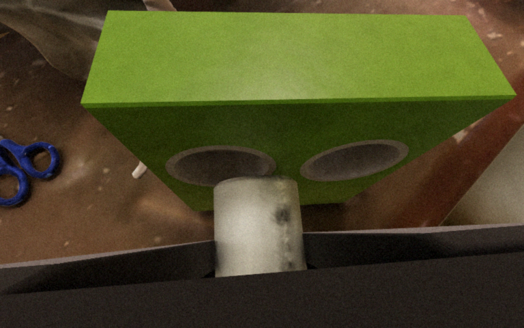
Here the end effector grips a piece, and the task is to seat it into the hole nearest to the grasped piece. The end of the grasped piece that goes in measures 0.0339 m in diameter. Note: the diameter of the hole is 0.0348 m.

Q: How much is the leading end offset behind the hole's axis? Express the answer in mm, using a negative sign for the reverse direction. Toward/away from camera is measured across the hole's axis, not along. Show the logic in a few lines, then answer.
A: Leading end at (255, 183), hole at (223, 170)
Gap along the axis ≈ 3.1 mm
Pushed straight in, it lands at (254, 176)
Its miss has a component of 7.2 px away from the viewer
Scale that way ≈ 0.9 px/mm
Offset = 7.2 / 0.9 = 8.0 mm
Answer: 8.0
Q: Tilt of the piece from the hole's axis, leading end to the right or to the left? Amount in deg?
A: left, 1°
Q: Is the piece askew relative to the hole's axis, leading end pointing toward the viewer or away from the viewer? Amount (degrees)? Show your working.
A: If it were straight, the piece would be seen about 72° from end-on
It's seen about 79° from end-on
Its rear end leans 79 - 72 = 7° away from the viewer, so its leading end points toward the viewer
Answer: toward, 7°
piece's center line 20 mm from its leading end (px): (258, 234)
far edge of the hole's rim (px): (226, 184)
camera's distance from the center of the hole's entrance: 8.7 cm
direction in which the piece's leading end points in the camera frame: [-0.07, -0.96, 0.26]
